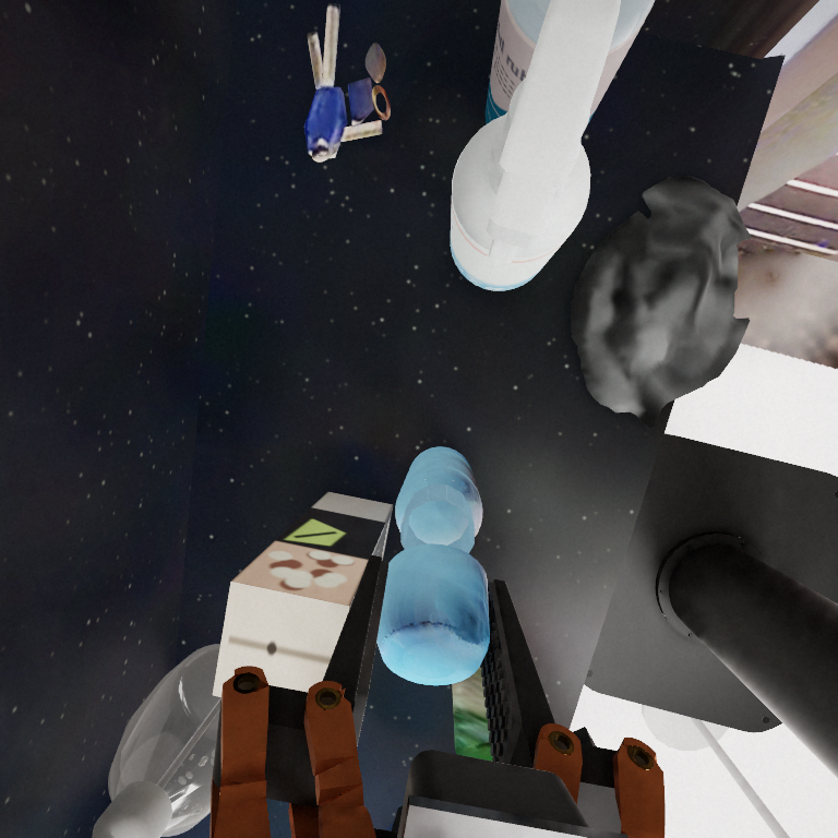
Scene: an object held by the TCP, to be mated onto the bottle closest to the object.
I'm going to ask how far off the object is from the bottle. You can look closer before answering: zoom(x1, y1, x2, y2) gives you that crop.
zoom(320, 450, 580, 710)
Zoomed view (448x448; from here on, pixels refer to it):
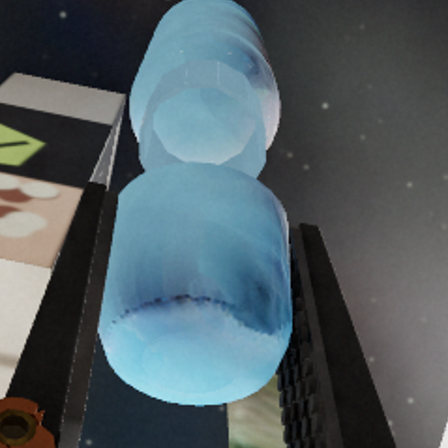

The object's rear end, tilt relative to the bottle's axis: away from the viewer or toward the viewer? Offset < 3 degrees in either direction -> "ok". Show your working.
If it were straight, the object would be seen about 22° from end-on
It's seen about 48° from end-on
Its rear end leans 48 - 22 = 26° away from the viewer, so its leading end points toward the viewer
Answer: Away

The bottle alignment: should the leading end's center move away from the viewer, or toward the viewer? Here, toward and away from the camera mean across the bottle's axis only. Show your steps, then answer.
Leading end at (199, 227), bottle at (202, 146)
Gap along the axis ≈ 30.6 mm
Pushed straight on, it lands at (201, 179)
Its miss has a component of 33.4 px away from the viewer
Scale that way ≈ 3.85 px/mm
Offset = 33.4 / 3.85 = 8.7 mm
Answer: Toward

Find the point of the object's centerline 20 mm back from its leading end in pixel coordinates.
(194, 306)

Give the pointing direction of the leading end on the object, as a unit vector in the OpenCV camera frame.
[0.08, -0.50, 0.86]
